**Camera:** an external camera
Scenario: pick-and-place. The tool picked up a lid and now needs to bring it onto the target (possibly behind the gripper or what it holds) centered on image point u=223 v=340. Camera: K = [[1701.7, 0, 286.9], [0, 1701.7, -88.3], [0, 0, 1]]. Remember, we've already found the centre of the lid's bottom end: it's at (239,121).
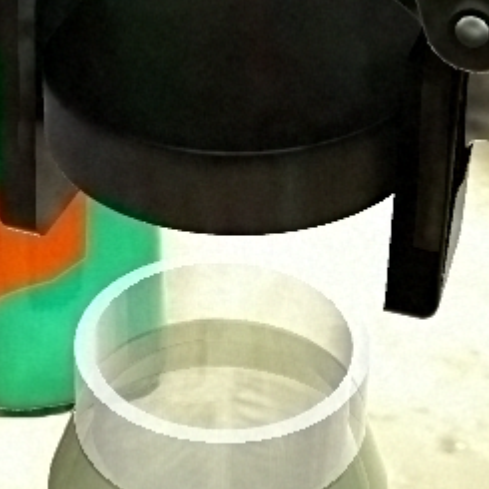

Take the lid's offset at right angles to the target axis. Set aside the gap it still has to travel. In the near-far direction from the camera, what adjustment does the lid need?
Move it nearer the camera.
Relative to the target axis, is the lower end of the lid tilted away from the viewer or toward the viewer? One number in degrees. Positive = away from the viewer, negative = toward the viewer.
1
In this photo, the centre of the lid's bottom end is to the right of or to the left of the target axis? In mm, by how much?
right, 1 mm
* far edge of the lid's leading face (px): (242,26)
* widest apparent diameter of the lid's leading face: 386 px
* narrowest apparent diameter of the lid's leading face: 211 px
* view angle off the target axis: 52°
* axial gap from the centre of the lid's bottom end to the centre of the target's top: 33 mm
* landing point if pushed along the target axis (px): (231,328)
